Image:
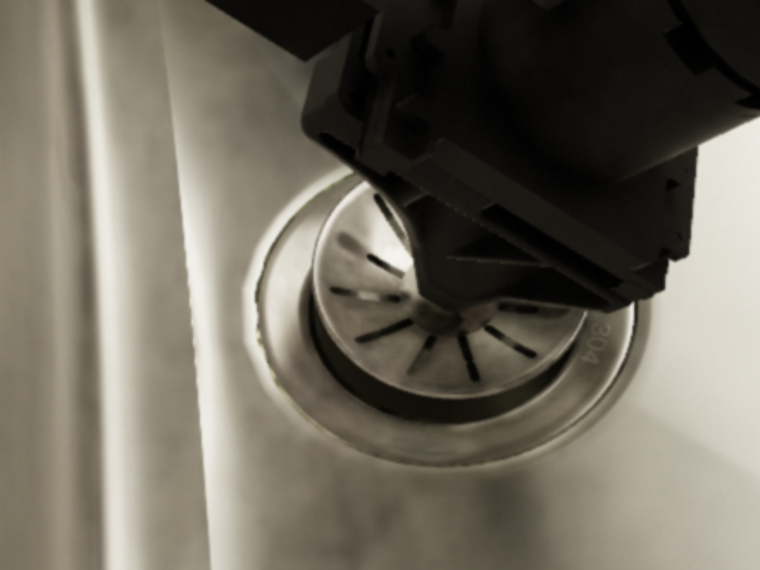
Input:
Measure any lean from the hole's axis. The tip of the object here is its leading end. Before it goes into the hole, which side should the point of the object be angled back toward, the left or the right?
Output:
It should be angled back toward the right.

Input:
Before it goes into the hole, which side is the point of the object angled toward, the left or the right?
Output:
It's angled toward the left.

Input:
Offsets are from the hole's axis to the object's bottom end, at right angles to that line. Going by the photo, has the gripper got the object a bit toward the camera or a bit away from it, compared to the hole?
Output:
A bit toward the camera, 4 mm.

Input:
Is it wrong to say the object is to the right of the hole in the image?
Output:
No

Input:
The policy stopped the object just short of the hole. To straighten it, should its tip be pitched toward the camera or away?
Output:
Its tip should be pitched toward the camera.
